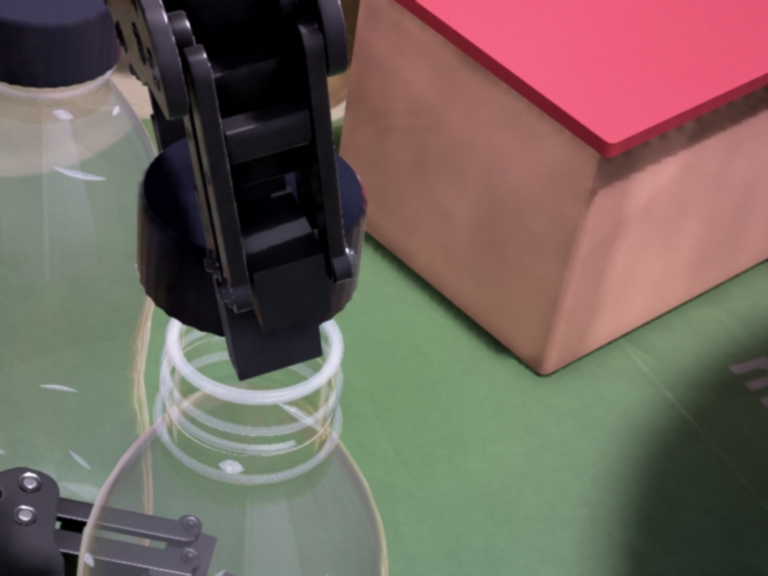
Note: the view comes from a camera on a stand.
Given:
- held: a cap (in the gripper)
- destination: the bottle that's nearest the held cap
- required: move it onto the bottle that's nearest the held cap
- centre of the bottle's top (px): [255, 336]
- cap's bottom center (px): [249, 266]
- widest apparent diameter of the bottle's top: 178 px
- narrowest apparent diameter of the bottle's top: 117 px
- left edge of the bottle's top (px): [165, 328]
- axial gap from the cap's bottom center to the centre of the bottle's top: 15.7 mm
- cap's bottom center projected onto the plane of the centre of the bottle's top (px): [243, 331]
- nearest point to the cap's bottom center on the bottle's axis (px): [261, 271]
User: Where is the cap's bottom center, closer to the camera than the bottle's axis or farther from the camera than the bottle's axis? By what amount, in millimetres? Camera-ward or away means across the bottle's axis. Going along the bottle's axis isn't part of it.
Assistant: 1.2 mm farther
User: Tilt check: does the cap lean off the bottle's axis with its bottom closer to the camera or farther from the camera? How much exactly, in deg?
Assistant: 0°
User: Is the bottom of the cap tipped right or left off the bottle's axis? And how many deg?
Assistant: 1° right
